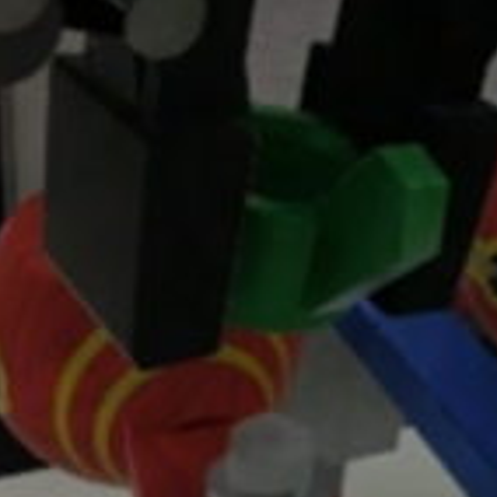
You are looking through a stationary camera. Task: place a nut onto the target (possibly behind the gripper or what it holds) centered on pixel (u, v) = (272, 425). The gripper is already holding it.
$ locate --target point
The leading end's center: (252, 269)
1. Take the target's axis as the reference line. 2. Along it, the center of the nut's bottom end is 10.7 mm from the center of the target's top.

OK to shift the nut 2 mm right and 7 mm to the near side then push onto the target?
Not yet. Tilt the nut's back end 8 deg left and 5 deg to the far side, pivoting on its leading end. Then make that move, and push it straight on.

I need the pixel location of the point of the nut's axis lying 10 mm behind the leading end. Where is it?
(276, 166)

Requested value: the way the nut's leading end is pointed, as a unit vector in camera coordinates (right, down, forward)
[-0.23, 0.70, 0.68]

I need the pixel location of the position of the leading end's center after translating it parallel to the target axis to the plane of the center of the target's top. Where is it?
(246, 375)

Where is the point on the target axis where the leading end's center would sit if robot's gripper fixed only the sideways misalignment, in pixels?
(279, 315)
